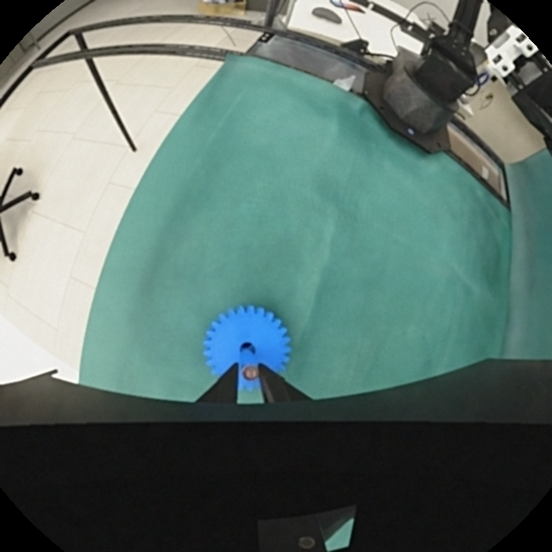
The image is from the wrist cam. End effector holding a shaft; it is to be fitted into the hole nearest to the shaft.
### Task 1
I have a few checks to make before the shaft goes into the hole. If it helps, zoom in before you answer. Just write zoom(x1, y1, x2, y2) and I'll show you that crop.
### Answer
zoom(200, 320, 300, 420)
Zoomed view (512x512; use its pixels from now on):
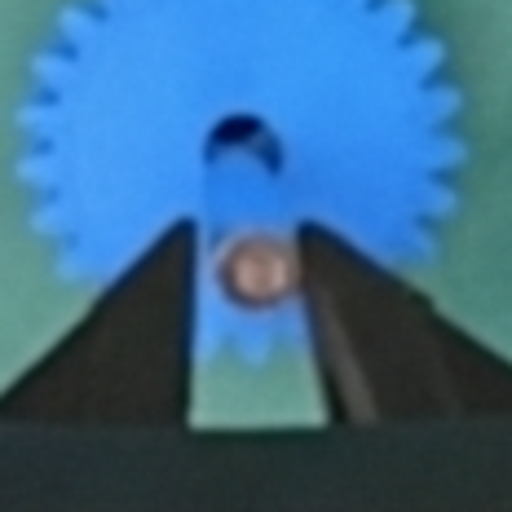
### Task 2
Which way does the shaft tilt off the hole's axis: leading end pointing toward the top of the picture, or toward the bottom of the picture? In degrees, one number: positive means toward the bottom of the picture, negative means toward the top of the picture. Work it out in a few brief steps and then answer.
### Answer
Leading end at [237, 185]
50 mm back along its center line: [258, 273]
If it were straight, that would be at [257, 265]
The difference has a component of 7.7 px toward the bottom of the picture
At about 7.29 px/mm, that's 7.7 / 7.29 = 1.1 mm
Its rear end leans asin(1.1 / 50) = 1° that way, so its leading end points toward the top of the picture
=> -1
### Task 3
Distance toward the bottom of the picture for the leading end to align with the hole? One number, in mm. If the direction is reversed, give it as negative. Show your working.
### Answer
Leading end at [237, 185], hole at [243, 152]
Gap along the axis ≈ 12.7 mm
Pushed straight in, it lands at [233, 171]
Its miss has a component of 18.7 px toward the bottom of the picture
Scale that way ≈ 5.42 px/mm
Offset = 18.7 / 5.42 = 3.5 mm
=> -3.5
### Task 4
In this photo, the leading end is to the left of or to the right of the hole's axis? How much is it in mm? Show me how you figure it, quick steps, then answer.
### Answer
Leading end at [237, 185], hole at [243, 152]
Gap along the axis ≈ 12.7 mm
Pushed straight in, it lands at [233, 171]
Its miss has a component of 10.7 px to the left
Scale that way ≈ 5.6 px/mm
Offset = 10.7 / 5.6 = 1.9 mm
=> Left, 1.9 mm
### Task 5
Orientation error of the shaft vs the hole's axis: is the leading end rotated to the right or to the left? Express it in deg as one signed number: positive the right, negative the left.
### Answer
0
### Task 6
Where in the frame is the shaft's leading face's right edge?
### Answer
[272, 185]
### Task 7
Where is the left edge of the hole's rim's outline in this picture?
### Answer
[205, 152]
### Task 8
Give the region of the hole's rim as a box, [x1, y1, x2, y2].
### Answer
[205, 115, 281, 188]
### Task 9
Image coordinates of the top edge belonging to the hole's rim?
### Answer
[243, 114]
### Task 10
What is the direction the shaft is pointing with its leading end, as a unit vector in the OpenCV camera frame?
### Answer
[-0.18, 0.10, 0.98]
